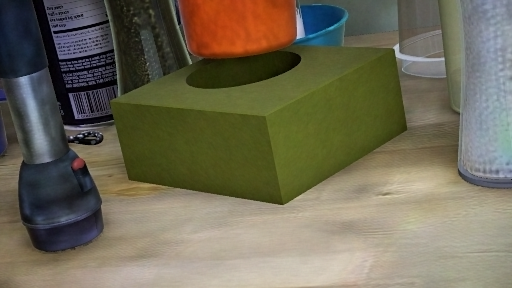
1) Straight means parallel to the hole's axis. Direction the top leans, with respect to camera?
Away from the camera.
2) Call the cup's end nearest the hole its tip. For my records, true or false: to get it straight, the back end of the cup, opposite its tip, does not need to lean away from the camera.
True
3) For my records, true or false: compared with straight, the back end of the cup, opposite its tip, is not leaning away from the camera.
False
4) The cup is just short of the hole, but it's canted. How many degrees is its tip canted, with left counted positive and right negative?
+4°
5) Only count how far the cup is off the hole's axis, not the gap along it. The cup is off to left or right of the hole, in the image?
Right
